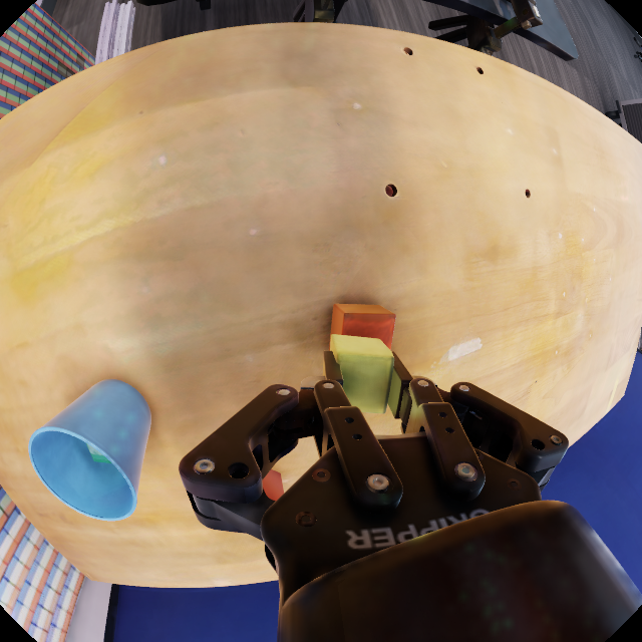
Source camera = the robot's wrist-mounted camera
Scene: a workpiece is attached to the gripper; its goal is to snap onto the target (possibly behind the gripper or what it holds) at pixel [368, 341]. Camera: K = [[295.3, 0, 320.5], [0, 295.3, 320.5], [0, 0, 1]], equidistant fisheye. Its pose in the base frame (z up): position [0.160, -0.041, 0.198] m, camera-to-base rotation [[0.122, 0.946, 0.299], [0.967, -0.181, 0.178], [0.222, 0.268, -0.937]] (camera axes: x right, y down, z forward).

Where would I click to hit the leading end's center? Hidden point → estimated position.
(353, 361)

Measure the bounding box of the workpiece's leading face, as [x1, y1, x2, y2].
[327, 333, 381, 387]

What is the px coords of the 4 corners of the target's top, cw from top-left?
(343, 313), (397, 314), (389, 365), (338, 368)

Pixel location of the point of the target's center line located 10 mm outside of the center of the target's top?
(373, 346)

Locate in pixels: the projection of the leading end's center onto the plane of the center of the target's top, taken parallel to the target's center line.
(345, 351)

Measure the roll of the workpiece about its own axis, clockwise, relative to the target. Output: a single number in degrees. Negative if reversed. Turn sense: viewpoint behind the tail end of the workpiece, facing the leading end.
-2

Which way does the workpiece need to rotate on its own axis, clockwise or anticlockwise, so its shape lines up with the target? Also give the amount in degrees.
Clockwise, 2 degrees

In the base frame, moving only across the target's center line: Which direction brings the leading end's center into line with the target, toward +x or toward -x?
-x

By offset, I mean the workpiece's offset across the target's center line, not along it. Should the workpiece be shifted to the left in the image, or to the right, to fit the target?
It should be shifted to the right.

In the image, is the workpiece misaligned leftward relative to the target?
Yes

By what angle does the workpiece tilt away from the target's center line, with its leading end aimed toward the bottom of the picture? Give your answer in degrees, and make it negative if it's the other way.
-1

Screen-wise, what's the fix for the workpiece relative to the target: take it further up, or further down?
Take it further up on the screen.

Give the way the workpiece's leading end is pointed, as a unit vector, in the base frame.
[0.02, 0.26, -0.96]

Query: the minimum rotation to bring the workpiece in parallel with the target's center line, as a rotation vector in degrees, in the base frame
[-15, 1, 0]

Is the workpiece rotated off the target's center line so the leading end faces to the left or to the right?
Right

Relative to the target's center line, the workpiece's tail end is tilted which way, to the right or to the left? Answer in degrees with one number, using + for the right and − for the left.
-15

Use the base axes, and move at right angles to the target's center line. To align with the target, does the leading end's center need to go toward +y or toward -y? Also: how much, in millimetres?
+y, 16 mm
